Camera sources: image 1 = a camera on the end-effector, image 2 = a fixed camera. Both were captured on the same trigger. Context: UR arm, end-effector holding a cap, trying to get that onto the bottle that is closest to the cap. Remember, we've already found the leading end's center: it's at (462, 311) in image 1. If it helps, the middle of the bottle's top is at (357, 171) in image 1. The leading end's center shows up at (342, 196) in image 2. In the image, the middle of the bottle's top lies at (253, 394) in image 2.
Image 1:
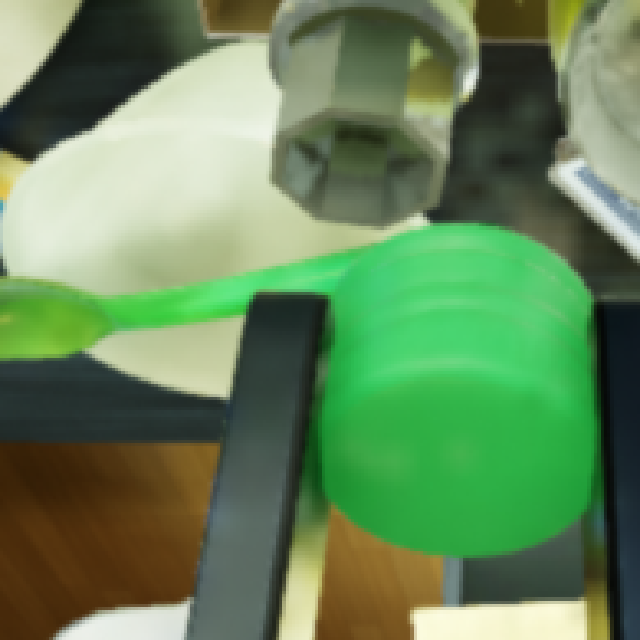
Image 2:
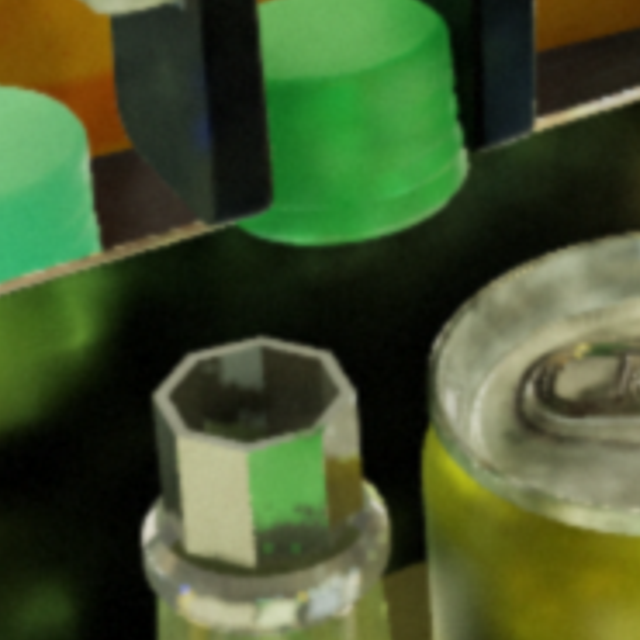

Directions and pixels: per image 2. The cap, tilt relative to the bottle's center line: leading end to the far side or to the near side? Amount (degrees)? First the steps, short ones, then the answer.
If it were straight, the cap would be seen about 58° from end-on
It's seen about 66° from end-on
Its back end leans 66 - 58 = 8° to the far side, so its leading end points to the near side
=> near side, 8 degrees

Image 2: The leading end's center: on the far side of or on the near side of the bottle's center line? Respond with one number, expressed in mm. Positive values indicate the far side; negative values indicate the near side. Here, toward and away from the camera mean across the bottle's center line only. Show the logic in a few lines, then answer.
Image 2: leading end at (342, 196), bottle at (253, 394)
Image 1: leading end at (462, 311), bottle at (357, 171)
Let g be the gap along the axis, d the offset away from image 2's camera, and s the offset to the right in image 2
s ≈ 10.5 mm
In image 2 it looks 19.1 mm out along the axis: 0.83 g + 0.56 d - 0.01 s = 19.1
In image 1 it looks 12.0 mm out along the axis: 0.77 g - 0.62 d + 0.19 s = 12.0
Solving: g = 18.5 mm, d = 6.9 mm
=> 6.9

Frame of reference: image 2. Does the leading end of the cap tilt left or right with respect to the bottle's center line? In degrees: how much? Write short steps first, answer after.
Leading end at (342, 196)
10 mm back along its center line: (330, 106)
If it were straight, that would be at (336, 112)
The difference has a component of 5.5 px left
At about 9.96 px/mm, that's 5.5 / 9.96 = 0.6 mm
Its back end leans asin(0.6 / 10) = 3° that way, so its leading end points right
=> right, 3 degrees

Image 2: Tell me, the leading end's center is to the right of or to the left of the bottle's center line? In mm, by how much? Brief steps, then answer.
Leading end at (342, 196), bottle at (253, 394)
Gap along the axis ≈ 18.6 mm
Pushed straight on, it lands at (353, 348)
Its miss has a component of 102.9 px right
Scale that way ≈ 9.77 px/mm
Offset = 102.9 / 9.77 = 10.5 mm
=> right, 10.5 mm
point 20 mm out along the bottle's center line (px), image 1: (335, 328)
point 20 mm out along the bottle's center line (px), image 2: (240, 229)
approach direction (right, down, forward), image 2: [0.04, 0.84, 0.54]
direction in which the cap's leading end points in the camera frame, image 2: [0.11, 0.91, 0.41]
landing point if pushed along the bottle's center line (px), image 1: (469, 165)

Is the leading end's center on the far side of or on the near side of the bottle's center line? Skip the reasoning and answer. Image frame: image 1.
near side
